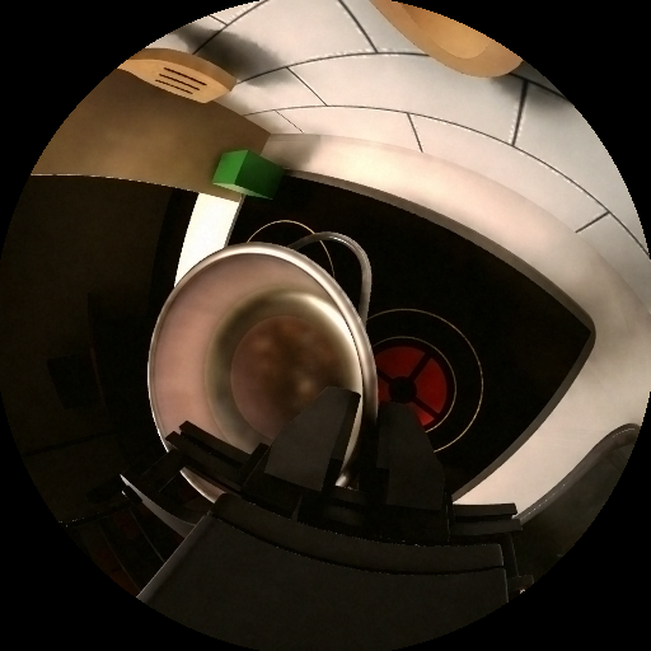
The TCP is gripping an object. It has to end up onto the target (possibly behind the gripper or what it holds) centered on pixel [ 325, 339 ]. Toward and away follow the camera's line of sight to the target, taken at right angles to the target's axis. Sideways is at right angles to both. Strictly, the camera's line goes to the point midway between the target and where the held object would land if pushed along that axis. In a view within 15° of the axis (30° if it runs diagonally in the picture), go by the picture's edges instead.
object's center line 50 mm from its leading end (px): (222, 387)
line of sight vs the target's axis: 33 degrees
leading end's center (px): (280, 380)
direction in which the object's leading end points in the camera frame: [0.30, 0.15, 0.94]

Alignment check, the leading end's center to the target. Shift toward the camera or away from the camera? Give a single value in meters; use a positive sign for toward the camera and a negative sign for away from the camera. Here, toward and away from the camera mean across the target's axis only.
0.023
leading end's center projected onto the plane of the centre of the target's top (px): (306, 369)

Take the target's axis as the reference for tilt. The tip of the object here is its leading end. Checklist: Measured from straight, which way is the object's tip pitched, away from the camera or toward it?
The tip is pitched 19° away from the camera.
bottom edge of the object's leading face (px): (304, 454)
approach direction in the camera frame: [0.53, -0.10, 0.84]

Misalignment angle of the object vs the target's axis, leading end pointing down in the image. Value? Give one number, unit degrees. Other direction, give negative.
8
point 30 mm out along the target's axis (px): (294, 347)

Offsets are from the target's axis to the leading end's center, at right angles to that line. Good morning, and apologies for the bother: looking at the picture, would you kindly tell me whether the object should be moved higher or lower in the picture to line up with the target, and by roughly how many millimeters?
Higher, by 14 mm

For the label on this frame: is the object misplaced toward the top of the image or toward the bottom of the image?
Bottom
